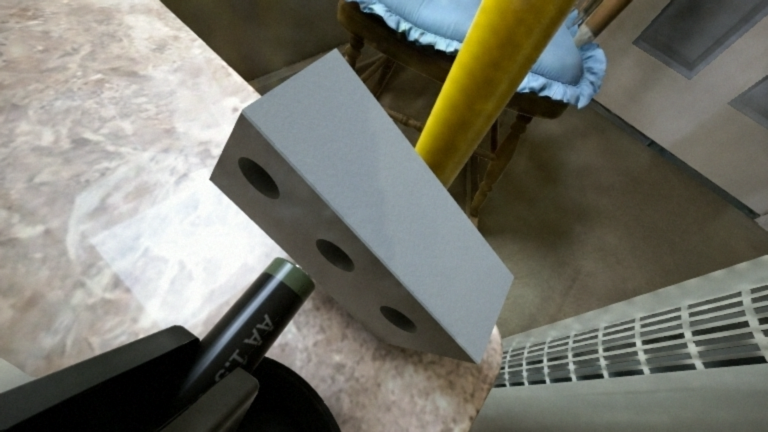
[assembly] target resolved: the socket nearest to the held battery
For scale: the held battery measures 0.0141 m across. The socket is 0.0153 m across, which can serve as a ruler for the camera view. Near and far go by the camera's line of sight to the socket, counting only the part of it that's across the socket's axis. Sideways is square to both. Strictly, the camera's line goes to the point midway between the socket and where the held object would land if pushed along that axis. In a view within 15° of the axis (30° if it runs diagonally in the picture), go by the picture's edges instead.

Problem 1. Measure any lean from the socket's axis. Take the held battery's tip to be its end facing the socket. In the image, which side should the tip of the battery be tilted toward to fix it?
Right
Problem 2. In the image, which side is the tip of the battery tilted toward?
Left
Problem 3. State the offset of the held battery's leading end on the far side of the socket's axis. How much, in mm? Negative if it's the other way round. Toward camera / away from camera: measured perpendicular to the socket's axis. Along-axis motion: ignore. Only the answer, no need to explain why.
-6
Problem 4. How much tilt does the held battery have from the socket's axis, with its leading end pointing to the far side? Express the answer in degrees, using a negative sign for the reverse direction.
-1
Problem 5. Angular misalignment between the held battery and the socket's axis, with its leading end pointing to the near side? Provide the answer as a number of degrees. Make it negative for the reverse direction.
1
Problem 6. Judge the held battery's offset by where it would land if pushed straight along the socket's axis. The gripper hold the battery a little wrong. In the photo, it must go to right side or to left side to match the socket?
Right side
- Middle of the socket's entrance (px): (334,255)
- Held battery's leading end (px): (298,269)
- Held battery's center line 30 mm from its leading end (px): (216,369)
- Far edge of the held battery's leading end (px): (295,274)
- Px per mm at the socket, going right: 3.1
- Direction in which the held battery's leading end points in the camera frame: [0.51, -0.70, 0.51]
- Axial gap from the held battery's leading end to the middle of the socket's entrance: 12 mm
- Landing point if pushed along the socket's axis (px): (325,238)
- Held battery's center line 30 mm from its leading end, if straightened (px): (212,367)
